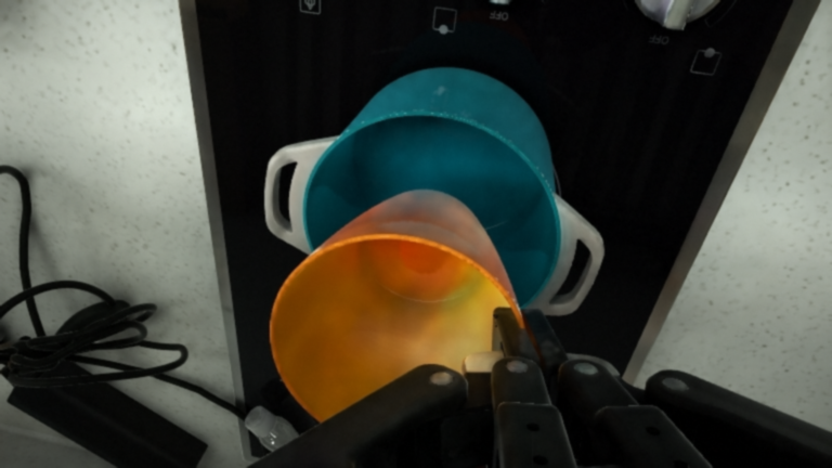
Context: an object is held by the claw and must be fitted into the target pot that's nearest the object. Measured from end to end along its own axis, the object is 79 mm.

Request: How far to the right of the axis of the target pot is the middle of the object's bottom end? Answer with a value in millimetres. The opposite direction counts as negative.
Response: 0.3
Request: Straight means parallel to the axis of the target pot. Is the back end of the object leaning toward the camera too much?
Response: Yes
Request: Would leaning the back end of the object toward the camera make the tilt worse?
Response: Yes
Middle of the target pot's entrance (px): (427, 236)
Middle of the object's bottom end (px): (426, 243)
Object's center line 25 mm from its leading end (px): (418, 270)
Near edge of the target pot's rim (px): (461, 121)
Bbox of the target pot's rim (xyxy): [306, 116, 556, 331]
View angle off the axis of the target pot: 34 deg
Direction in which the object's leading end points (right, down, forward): [0.14, -0.41, 0.90]
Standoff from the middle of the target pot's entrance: 4.4 mm
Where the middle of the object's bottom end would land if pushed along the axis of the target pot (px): (427, 237)
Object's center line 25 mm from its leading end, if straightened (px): (415, 278)
